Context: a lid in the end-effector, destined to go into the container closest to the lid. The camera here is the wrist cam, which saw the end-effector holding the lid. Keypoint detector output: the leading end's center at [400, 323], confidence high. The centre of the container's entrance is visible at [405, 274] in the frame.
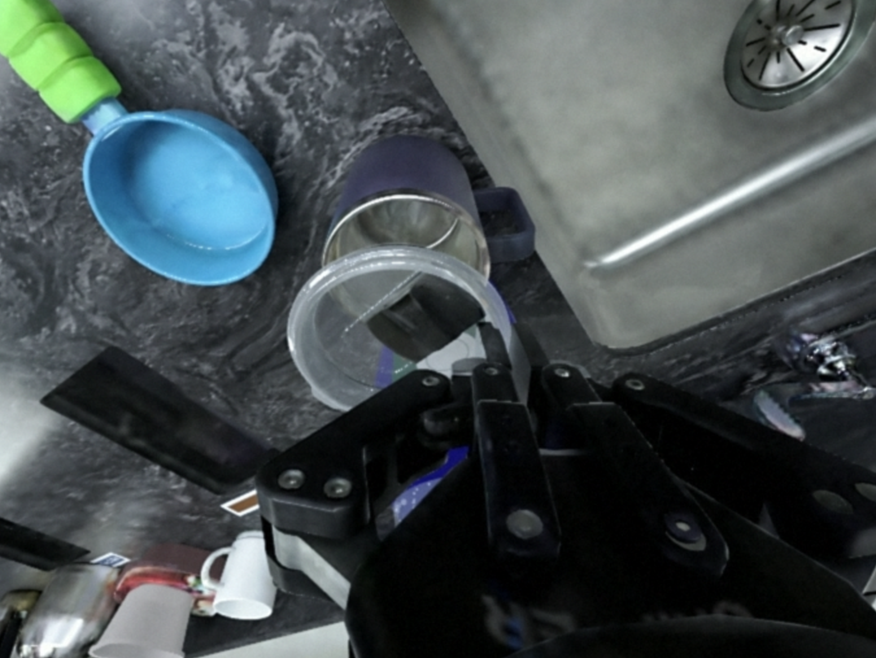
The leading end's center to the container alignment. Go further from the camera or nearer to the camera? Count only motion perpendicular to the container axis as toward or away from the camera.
further
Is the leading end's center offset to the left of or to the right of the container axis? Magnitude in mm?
left, 1.8 mm
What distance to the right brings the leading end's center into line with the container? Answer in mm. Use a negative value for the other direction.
1.8
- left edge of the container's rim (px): [327, 271]
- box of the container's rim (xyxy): [328, 201, 484, 332]
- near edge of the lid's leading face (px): [402, 241]
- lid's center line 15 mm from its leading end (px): [399, 347]
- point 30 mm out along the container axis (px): [404, 309]
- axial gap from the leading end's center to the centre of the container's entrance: 51.6 mm
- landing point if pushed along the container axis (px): [402, 260]
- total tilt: 2°
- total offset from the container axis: 9.0 mm
